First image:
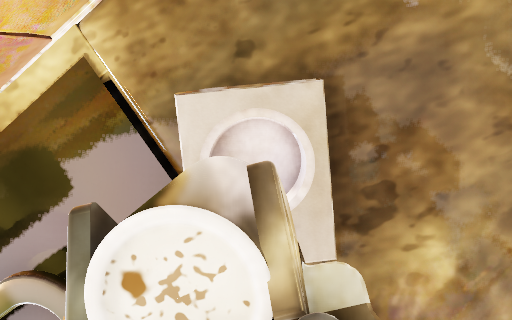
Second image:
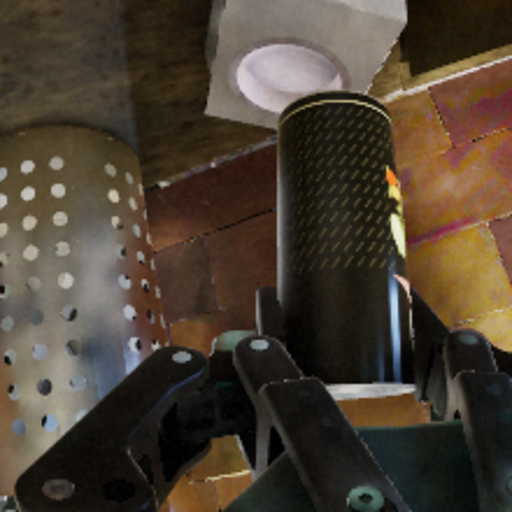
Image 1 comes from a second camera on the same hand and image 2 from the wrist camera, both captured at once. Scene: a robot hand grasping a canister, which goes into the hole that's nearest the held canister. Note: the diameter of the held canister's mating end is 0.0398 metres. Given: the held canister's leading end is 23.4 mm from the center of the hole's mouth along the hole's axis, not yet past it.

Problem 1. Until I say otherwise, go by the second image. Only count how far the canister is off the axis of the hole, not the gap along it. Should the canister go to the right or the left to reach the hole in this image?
The left
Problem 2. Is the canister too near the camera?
Yes
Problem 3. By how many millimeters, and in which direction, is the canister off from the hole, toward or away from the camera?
7.0 mm toward the camera
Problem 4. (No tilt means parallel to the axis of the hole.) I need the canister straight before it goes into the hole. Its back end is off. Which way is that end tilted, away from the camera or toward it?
Away from the camera.
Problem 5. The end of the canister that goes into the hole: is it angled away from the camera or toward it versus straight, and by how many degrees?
Toward the camera, 4°
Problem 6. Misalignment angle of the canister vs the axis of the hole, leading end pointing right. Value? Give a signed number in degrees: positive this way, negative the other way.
-7
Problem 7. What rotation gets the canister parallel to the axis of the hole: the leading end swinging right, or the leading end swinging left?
right
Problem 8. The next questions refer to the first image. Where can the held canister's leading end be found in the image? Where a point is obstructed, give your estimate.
(222, 208)
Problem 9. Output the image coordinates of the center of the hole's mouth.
(257, 165)
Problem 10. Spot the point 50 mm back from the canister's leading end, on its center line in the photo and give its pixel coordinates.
(202, 245)
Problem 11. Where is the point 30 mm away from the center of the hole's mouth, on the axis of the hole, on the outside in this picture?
(264, 178)
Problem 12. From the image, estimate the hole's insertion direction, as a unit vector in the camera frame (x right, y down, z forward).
[-0.08, -0.15, 0.99]
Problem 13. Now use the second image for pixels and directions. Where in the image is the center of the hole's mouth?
(288, 82)
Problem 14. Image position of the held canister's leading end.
(334, 122)
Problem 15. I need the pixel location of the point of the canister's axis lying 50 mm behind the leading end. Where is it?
(344, 258)
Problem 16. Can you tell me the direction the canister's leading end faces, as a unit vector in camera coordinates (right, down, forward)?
[0.00, -0.93, 0.37]
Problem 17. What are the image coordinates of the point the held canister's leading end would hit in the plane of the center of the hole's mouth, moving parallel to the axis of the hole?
(336, 74)
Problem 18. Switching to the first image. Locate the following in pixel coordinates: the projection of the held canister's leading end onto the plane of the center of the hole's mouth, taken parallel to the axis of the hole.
(221, 195)
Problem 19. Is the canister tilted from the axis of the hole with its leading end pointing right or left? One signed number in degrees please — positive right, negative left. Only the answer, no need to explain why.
8
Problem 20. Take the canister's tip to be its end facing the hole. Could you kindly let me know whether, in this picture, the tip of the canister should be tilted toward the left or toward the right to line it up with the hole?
The tip should be tilted toward the left.
